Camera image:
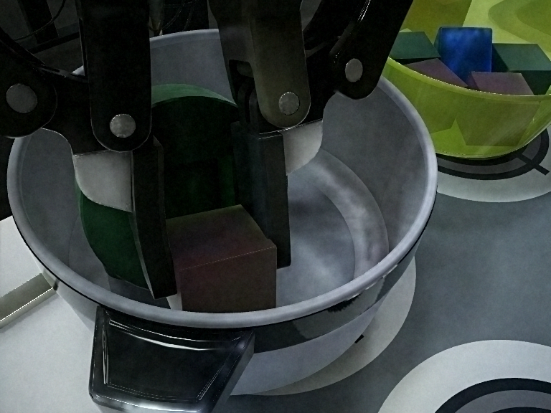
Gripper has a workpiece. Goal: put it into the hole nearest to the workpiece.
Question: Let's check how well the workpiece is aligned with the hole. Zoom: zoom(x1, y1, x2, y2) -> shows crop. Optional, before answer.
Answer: zoom(50, 100, 300, 350)
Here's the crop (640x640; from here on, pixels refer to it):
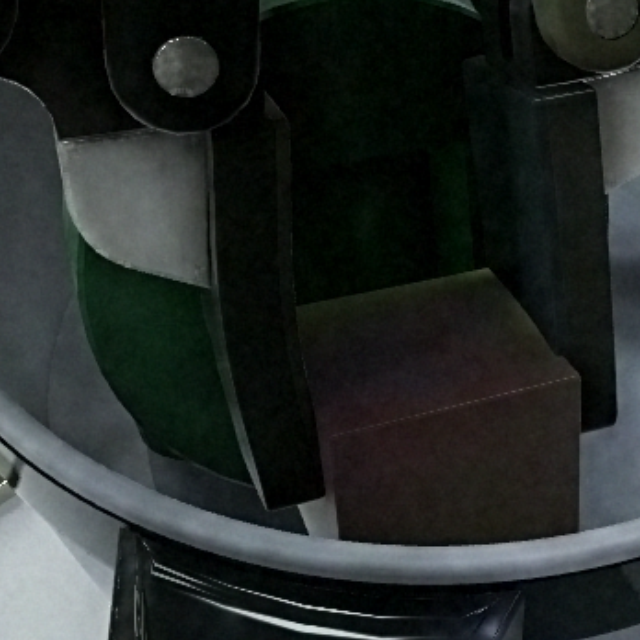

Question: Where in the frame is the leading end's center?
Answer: (390, 382)

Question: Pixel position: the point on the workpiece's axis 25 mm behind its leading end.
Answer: (464, 509)

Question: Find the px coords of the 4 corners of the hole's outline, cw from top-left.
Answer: (240, 182), (463, 140), (480, 334), (275, 385)

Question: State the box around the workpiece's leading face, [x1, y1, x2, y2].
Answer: [269, 266, 495, 496]

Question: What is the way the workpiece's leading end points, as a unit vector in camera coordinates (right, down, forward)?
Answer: [-0.42, -0.43, 0.80]

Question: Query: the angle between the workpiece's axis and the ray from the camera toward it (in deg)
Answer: 36°

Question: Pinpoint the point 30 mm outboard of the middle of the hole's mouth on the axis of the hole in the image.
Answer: (456, 379)

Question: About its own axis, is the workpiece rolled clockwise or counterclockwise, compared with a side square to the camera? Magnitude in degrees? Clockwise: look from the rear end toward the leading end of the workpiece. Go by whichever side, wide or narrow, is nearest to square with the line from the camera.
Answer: clockwise, 21°

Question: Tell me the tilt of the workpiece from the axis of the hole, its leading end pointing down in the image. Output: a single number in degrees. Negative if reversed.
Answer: -3

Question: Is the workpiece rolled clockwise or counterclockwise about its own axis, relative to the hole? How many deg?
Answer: clockwise, 1°

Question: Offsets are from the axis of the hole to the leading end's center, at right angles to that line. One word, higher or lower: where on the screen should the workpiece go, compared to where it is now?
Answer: higher

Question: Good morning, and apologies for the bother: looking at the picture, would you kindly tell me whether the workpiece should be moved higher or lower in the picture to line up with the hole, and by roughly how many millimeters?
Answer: Higher, by 11.7 mm

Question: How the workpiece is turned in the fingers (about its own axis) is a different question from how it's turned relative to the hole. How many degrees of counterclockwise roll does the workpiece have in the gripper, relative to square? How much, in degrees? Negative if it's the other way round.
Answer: -1
